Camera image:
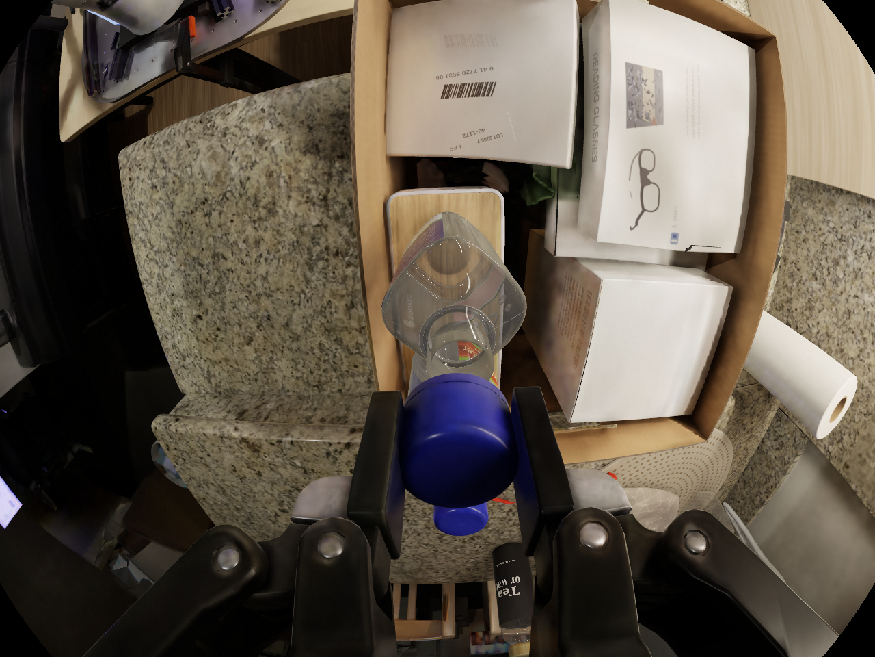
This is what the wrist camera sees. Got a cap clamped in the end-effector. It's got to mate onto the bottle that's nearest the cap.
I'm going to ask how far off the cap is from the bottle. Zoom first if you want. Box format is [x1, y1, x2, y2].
[350, 250, 580, 480]
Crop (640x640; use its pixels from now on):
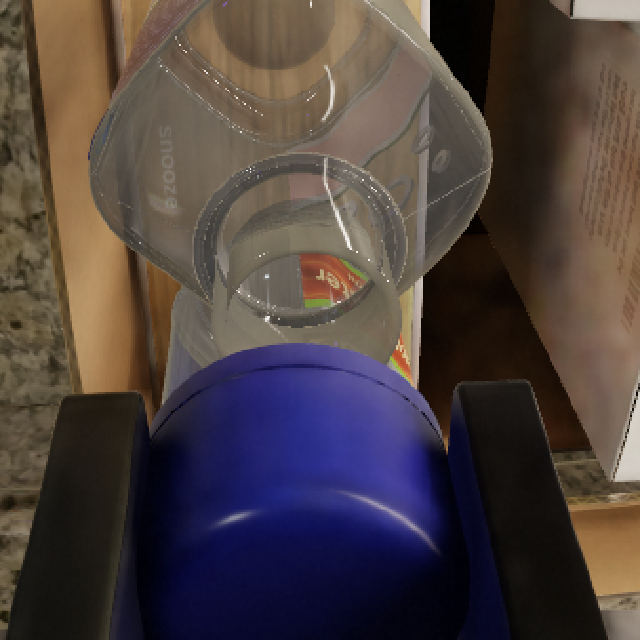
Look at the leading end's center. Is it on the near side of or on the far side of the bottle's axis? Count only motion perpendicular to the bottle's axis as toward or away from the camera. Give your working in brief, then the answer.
Leading end at (294, 468), bottle at (307, 326)
Gap along the axis ≈ 33.2 mm
Pushed straight on, it lands at (283, 303)
Its miss has a component of 25.1 px to the near side
Scale that way ≈ 6.51 px/mm
Offset = 25.1 / 6.51 = 3.9 mm
Answer: Near side
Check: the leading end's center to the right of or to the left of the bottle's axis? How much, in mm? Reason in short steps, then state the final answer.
Leading end at (294, 468), bottle at (307, 326)
Gap along the axis ≈ 33.2 mm
Pushed straight on, it lands at (283, 303)
Its miss has a component of 21.6 px left
Scale that way ≈ 7.64 px/mm
Offset = 21.6 / 7.64 = 2.8 mm
Answer: 2.8 mm left
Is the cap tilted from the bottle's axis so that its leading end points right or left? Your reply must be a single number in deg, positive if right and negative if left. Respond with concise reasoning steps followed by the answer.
Leading end at (294, 468)
20 mm back along its center line: (299, 613)
If it were straight, that would be at (302, 617)
The difference has a component of 3.3 px left
At about 11.77 px/mm, that's 3.3 / 11.77 = 0.3 mm
Its back end leans asin(0.3 / 20) = 1° that way, so its leading end points right
Answer: 1
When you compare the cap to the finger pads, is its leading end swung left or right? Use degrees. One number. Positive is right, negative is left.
0
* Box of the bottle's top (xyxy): [213, 242, 402, 402]
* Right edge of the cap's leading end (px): (443, 456)
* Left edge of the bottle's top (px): (211, 334)
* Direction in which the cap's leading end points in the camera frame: [0.02, -0.41, 0.91]
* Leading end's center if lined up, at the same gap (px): (324, 494)
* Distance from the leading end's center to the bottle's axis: 4.8 mm
